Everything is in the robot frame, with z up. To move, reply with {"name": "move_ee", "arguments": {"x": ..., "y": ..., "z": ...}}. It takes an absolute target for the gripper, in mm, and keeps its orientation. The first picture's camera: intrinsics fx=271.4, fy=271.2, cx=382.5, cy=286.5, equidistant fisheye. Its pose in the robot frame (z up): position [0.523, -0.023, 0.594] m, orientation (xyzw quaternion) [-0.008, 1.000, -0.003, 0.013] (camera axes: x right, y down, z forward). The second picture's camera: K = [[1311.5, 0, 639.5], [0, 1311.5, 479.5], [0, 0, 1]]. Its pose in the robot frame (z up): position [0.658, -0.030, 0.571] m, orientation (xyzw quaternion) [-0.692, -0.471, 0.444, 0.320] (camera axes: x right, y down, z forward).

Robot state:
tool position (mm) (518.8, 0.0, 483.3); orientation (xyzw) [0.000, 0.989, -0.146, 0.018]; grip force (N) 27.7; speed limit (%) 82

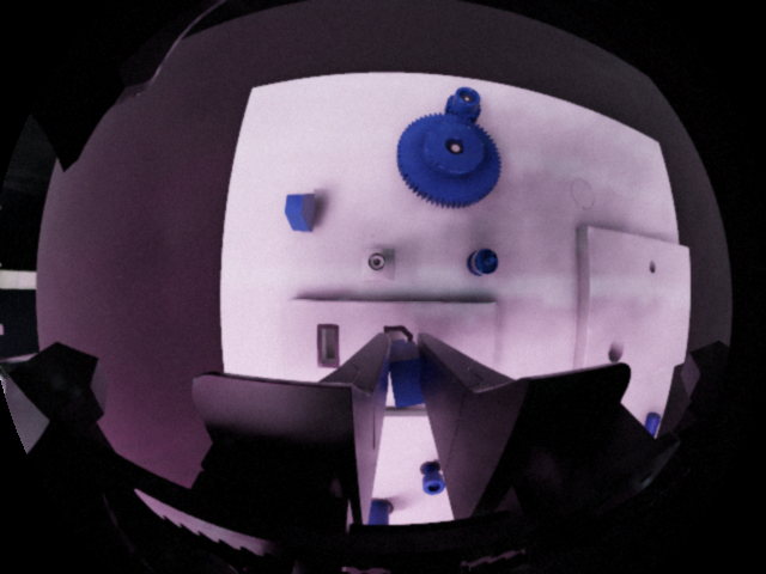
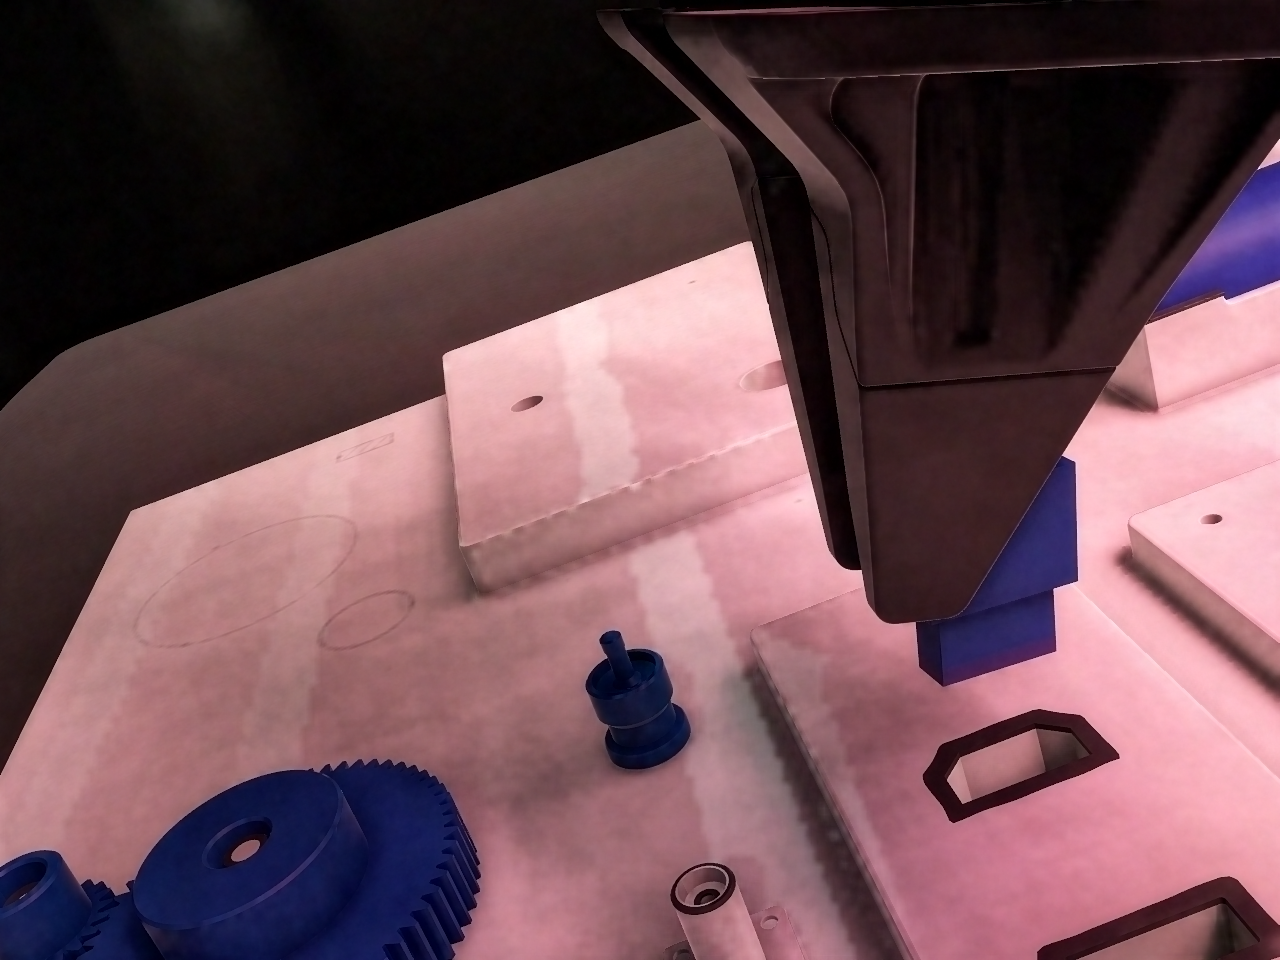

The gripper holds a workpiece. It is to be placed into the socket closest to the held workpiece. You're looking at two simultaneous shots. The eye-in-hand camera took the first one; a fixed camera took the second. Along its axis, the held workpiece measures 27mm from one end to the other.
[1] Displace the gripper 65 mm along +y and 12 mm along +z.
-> {"name": "move_ee", "arguments": {"x": 518.8, "y": 65.0, "z": 495.3}}
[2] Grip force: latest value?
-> 27.7 N
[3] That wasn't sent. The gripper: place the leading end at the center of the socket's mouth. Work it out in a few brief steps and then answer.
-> Now at (518.8, 0.0, 483.3)
Move by (1.6, -0.1, -16.0)
x: 518.8 + 1.6 = 520.4
y: 0.0 - 0.1 = -0.1
z: 483.3 - 16.0 = 467.3
Answer: {"name": "move_ee", "arguments": {"x": 520.4, "y": -0.1, "z": 467.3}}
